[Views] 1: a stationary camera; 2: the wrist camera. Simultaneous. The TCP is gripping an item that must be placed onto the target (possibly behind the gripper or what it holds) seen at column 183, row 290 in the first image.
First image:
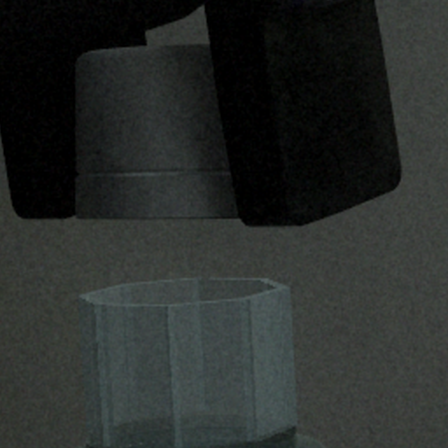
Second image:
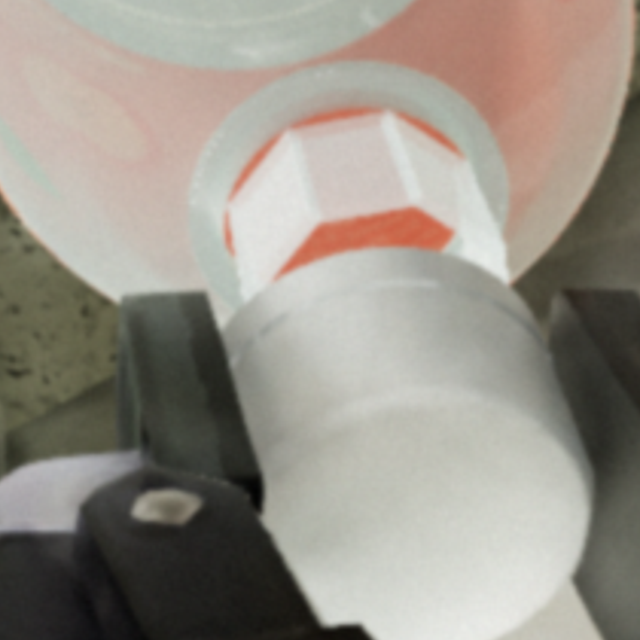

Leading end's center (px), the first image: [204, 218]
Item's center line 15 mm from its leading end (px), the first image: [202, 93]
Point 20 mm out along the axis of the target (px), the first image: [174, 125]
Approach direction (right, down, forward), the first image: [0.05, 0.99, 0.12]
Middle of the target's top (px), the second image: [379, 315]
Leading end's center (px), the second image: [371, 388]
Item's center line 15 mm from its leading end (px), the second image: [402, 501]
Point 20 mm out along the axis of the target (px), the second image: [416, 438]
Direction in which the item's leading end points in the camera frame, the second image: [-0.07, -0.58, 0.81]
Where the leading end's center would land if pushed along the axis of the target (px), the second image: [357, 337]
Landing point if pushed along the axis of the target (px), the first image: [208, 289]

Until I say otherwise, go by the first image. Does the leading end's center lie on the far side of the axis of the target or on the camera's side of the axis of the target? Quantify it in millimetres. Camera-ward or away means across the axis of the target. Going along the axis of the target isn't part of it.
1 mm to the far side

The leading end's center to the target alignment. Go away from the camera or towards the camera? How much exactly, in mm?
1 mm towards

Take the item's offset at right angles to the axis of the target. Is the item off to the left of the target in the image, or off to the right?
It's off to the right.

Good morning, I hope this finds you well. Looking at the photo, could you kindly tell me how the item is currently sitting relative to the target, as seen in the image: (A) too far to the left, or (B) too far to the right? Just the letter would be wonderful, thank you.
B

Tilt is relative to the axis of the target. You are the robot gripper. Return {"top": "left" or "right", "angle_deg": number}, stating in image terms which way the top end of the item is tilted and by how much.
{"top": "right", "angle_deg": 2}

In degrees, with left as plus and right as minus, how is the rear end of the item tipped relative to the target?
-2°

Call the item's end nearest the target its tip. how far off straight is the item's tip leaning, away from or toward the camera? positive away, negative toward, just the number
-5°

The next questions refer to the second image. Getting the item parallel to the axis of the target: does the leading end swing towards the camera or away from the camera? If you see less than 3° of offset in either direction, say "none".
Away

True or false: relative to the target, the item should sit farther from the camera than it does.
False

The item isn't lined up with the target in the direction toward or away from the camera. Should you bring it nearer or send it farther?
Nearer
